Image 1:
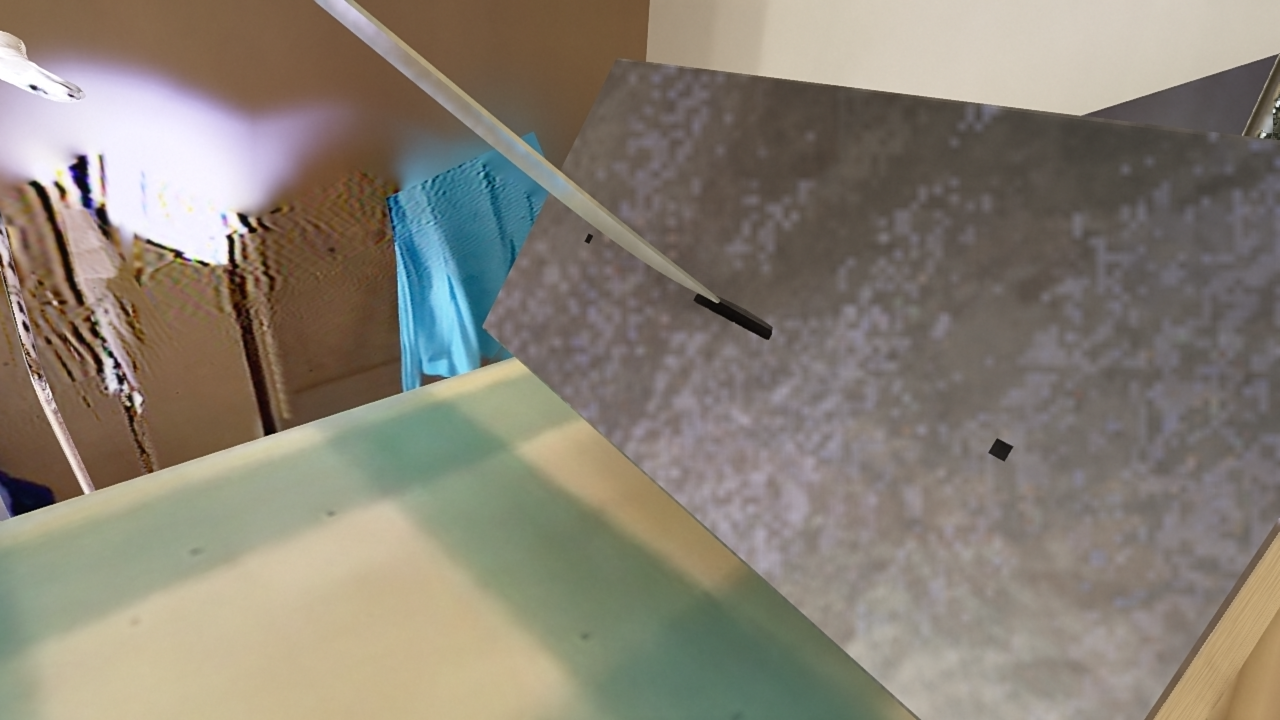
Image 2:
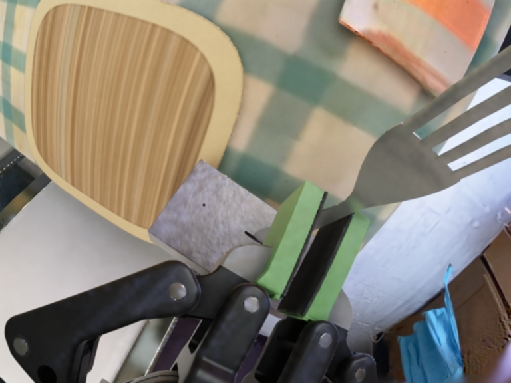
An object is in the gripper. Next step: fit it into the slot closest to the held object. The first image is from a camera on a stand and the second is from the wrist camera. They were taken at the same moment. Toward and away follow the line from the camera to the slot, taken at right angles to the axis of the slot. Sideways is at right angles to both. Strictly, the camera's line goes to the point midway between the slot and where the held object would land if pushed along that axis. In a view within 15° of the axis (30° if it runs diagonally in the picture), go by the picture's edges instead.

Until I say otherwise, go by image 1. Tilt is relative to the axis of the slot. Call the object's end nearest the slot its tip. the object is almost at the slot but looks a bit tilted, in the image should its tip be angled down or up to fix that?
its tip should be angled up.
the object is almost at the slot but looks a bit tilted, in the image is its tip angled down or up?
its tip is angled down.
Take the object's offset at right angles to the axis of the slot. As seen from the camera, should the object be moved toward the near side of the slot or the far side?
near
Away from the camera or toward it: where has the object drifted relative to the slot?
Away from it
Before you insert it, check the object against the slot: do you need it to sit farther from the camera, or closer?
Closer
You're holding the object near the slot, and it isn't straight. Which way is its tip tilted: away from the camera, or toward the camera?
away
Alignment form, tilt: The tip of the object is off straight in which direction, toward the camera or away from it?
The tip is off straight by 3.5° away from the camera.
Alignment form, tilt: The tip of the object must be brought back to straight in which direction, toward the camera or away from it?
The tip must be brought back 3.5° toward the camera.
